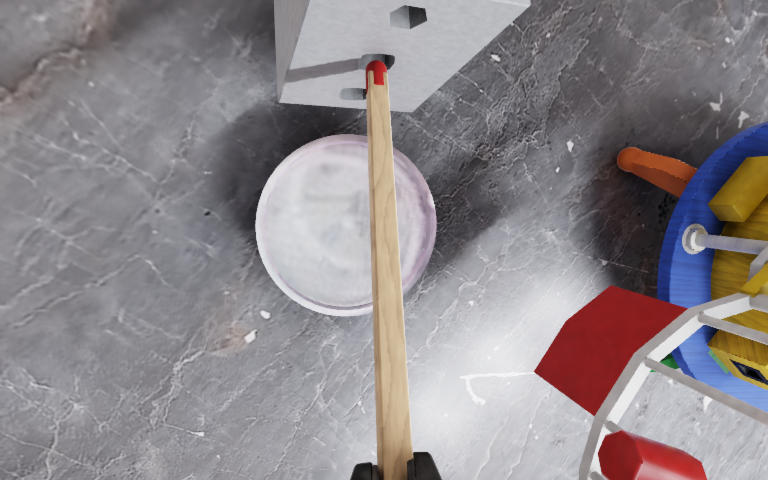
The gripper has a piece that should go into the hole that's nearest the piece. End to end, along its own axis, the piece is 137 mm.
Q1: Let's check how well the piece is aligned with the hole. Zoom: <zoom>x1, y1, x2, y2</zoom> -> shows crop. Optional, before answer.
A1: <zoom>310, 30, 460, 180</zoom>
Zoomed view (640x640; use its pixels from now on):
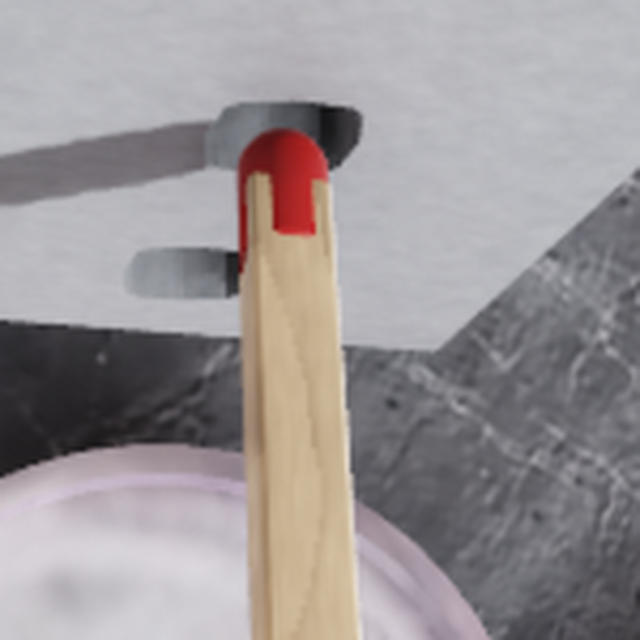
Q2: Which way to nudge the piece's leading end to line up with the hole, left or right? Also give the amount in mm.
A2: 0 mm
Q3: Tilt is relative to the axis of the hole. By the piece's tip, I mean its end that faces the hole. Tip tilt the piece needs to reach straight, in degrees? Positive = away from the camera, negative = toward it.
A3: -25.7°
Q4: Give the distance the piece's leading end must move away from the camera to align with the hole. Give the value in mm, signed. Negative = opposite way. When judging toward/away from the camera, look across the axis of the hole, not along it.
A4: 2
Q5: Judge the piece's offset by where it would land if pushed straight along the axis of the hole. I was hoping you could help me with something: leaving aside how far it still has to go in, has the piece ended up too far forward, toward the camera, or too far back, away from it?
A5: forward
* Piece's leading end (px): (280, 146)
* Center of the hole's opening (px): (283, 139)
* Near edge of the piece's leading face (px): (279, 114)
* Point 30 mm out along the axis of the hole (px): (304, 506)
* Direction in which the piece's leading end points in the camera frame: [-0.04, -0.87, 0.50]
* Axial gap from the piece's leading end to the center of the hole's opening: 2 mm
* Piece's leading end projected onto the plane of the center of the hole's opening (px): (279, 127)
